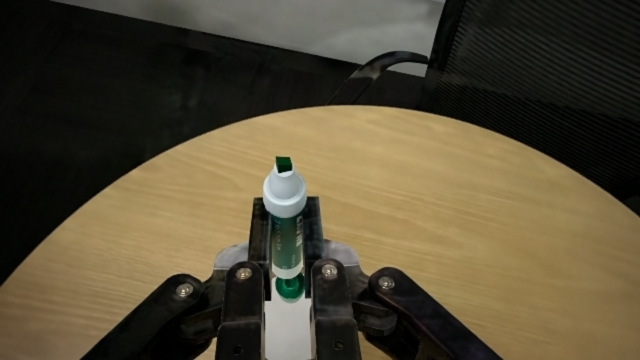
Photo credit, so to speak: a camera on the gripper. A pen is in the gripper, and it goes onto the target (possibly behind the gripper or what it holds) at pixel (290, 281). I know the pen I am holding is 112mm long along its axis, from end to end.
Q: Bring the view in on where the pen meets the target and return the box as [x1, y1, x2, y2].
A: [220, 220, 320, 320]
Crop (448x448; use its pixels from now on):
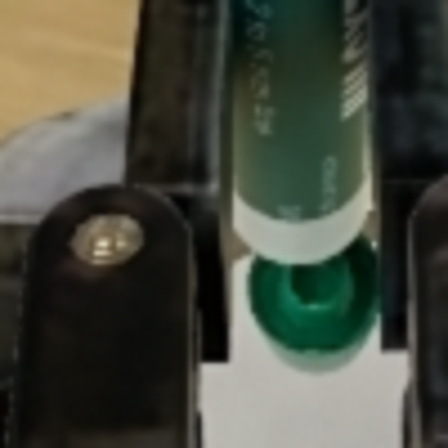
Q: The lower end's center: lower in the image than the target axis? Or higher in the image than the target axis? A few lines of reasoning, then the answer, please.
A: Lower end at [298, 196], target at [316, 275]
Gap along the axis ≈ 14.4 mm
Pushed straight on, it lands at [300, 224]
Its miss has a component of 50.5 px toward the top of the picture
Scale that way ≈ 7.44 px/mm
Offset = 50.5 / 7.44 = 6.8 mm
Answer: higher
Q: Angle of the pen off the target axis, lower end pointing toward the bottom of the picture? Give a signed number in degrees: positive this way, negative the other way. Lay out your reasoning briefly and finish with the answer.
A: Lower end at [298, 196]
50 mm back along its center line: [295, 45]
If it were straight, that would be at [293, 66]
The difference has a component of 20.6 px toward the top of the picture
At about 9.12 px/mm, that's 20.6 / 9.12 = 2.3 mm
Its top leans asin(2.3 / 50) = 3° that way, so its lower end points toward the bottom of the picture
Answer: 3
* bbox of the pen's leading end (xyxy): [227, 128, 370, 266]
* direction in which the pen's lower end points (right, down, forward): [-0.06, 0.49, 0.87]
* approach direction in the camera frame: [-0.06, 0.45, 0.89]
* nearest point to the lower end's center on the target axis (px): [316, 249]
